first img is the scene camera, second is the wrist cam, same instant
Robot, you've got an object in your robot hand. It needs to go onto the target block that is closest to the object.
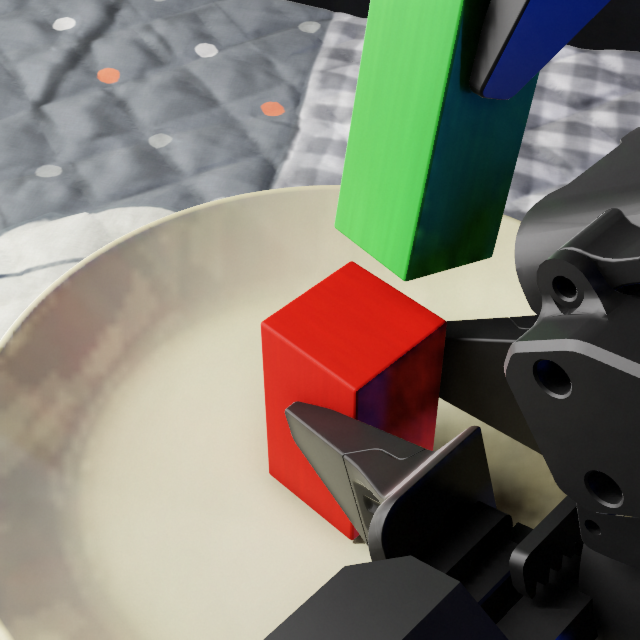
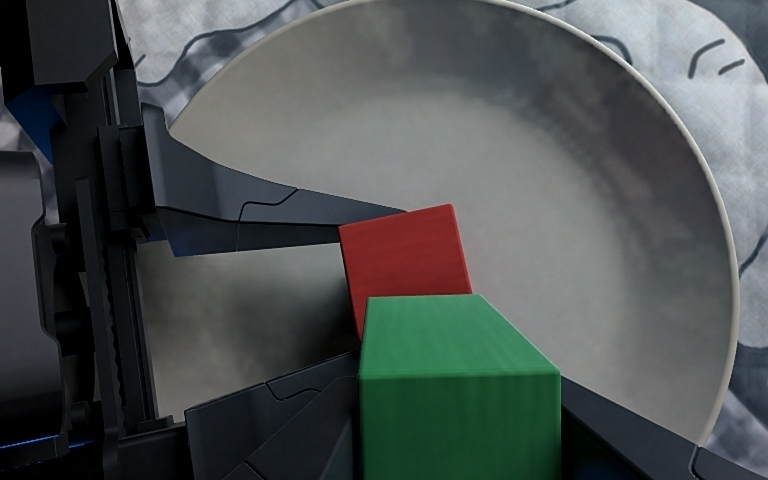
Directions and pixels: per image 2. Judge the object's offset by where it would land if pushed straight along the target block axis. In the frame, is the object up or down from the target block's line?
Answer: It's down from the line in the frame.

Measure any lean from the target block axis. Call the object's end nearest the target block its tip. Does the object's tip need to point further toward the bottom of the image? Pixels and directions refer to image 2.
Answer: Yes

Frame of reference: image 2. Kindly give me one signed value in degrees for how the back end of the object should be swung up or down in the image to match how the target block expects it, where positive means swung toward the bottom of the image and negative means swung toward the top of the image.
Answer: -12°

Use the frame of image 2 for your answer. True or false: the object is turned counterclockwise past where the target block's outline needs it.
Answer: False

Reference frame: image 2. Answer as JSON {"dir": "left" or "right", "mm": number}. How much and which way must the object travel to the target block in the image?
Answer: {"dir": "left", "mm": 5}

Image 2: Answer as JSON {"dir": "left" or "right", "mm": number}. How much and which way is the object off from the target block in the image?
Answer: {"dir": "right", "mm": 5}

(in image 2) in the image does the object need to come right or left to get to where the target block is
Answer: left

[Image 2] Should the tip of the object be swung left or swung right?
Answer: It should be swung right.

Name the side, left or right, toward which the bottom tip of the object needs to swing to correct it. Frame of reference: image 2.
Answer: right
